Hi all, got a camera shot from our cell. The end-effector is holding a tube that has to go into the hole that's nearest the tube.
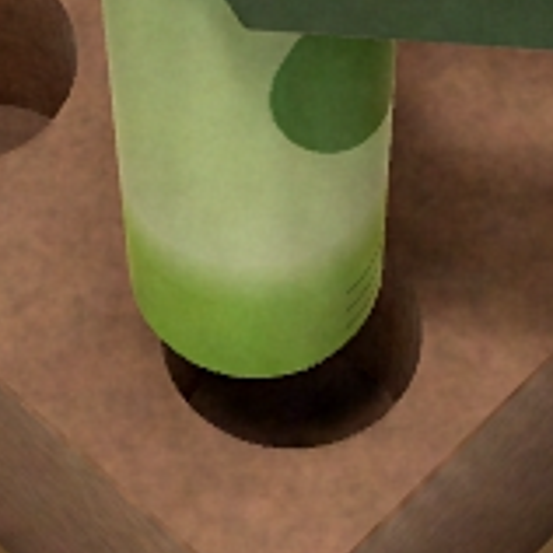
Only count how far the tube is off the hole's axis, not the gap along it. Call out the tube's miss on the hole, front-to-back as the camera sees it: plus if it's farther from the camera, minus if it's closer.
+1.1 mm
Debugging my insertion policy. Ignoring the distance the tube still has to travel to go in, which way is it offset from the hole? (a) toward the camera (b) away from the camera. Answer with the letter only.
b
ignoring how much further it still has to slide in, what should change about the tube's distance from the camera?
make it closer
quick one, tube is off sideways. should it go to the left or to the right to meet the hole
to the right
